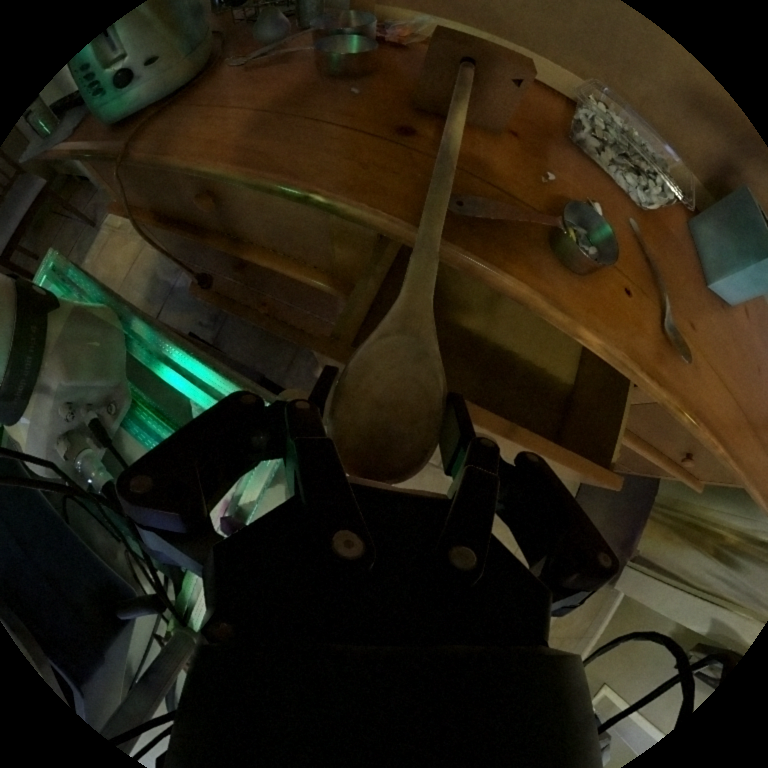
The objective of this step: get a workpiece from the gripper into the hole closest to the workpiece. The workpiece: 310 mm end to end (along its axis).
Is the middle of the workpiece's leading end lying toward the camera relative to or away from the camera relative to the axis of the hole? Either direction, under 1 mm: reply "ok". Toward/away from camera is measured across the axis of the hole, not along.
toward
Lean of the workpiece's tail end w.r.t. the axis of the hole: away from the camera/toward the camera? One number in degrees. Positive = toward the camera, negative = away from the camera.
-8
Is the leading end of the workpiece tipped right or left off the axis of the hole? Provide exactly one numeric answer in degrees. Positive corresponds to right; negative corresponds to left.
+1
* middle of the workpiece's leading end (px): (467, 65)
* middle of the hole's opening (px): (467, 62)
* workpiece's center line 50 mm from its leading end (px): (461, 94)
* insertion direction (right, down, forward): [0.22, -0.97, 0.13]
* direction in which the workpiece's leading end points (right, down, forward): [0.23, -0.97, 0.00]
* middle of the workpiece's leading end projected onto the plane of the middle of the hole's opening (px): (468, 60)
